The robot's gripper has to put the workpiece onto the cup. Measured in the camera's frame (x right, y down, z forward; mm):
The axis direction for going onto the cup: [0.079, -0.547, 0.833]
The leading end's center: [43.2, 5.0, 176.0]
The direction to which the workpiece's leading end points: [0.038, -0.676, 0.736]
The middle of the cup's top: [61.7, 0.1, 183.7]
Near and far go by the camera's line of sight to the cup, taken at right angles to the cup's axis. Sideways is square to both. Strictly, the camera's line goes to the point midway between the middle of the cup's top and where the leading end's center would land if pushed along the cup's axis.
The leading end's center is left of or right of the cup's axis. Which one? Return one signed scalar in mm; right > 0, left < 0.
-16.4

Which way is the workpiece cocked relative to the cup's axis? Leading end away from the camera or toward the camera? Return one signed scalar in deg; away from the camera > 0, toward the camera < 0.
-9

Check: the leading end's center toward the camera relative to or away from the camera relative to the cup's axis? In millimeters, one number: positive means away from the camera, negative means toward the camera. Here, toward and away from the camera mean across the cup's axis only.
-6.8
